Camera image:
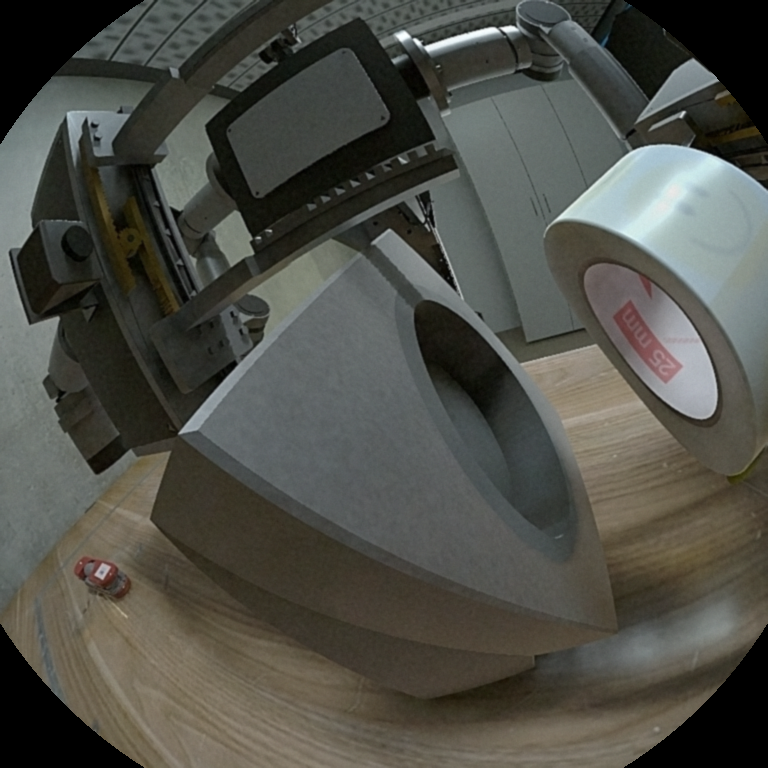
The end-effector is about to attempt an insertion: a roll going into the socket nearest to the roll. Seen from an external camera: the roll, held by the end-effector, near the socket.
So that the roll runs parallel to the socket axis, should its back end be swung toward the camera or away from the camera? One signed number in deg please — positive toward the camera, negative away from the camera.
8.1
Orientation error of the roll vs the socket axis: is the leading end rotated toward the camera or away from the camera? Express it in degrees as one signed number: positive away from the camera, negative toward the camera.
-8.1
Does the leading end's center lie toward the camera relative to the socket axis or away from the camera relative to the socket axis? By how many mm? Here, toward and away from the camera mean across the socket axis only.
5.1 mm toward
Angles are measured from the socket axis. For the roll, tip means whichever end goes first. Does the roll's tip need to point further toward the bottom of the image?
No
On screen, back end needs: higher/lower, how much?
Lower, 5.9°
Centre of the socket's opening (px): (507, 407)
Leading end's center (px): (642, 358)
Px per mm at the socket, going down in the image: 4.0
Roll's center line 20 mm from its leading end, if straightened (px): (703, 306)
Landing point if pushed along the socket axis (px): (519, 440)
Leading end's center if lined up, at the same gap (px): (618, 328)
